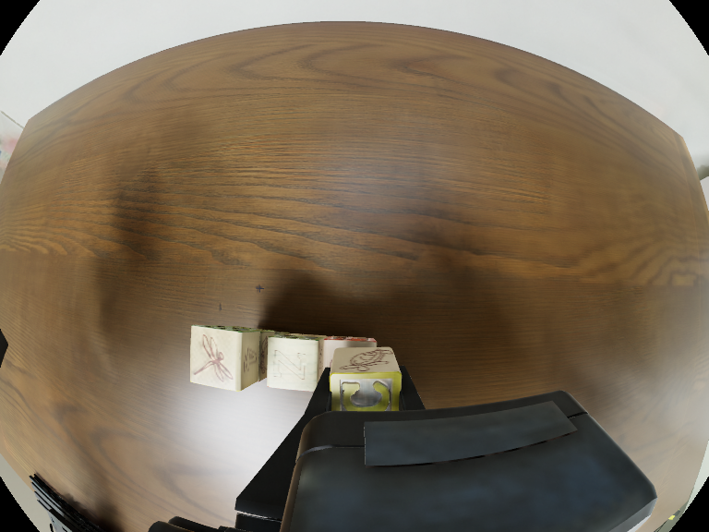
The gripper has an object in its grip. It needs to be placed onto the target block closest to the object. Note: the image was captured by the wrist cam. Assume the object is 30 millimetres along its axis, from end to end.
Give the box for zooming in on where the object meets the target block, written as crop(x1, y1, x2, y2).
crop(300, 320, 420, 440)
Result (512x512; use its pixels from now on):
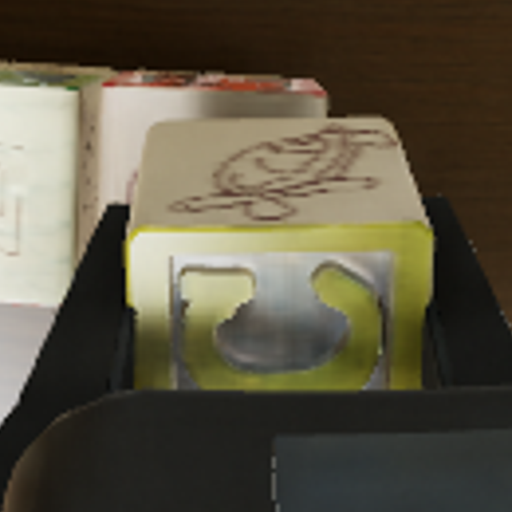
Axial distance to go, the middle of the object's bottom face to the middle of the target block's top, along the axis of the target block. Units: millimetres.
Hard to tell when looking along the axis: probably 0 to 13 mm. A look from the side would help.
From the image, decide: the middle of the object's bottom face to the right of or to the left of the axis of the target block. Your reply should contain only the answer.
right
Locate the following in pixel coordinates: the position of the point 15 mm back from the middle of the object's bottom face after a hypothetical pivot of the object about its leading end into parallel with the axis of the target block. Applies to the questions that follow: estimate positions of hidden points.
(274, 254)
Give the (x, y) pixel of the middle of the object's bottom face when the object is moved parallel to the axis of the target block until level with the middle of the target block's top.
(268, 216)
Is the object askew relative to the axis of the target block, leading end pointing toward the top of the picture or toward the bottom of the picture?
up
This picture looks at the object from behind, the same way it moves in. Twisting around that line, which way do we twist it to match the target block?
Clockwise.
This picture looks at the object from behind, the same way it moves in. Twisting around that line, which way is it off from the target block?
Counterclockwise.
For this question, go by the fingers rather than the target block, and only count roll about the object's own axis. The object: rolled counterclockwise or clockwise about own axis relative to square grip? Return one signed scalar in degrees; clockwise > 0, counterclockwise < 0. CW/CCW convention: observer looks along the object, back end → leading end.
-1
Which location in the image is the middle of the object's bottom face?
(270, 230)
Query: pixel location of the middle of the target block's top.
(209, 201)
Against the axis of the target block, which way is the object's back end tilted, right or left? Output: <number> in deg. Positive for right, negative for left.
0
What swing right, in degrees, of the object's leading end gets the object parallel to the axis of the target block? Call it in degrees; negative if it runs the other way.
0
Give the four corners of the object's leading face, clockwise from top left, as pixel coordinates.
(144, 118), (396, 114), (388, 329), (151, 333)
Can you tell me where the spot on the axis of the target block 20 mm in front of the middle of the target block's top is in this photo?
(205, 228)
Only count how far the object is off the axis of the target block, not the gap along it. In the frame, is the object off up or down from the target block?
down
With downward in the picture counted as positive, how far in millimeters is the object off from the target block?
+2.0 mm
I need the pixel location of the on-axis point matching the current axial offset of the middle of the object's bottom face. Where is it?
(207, 214)
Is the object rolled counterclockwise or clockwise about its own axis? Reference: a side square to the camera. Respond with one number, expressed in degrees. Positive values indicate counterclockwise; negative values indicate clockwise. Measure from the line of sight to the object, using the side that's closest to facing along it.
-4
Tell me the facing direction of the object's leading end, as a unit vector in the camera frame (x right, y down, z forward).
[0.00, -0.07, 1.00]
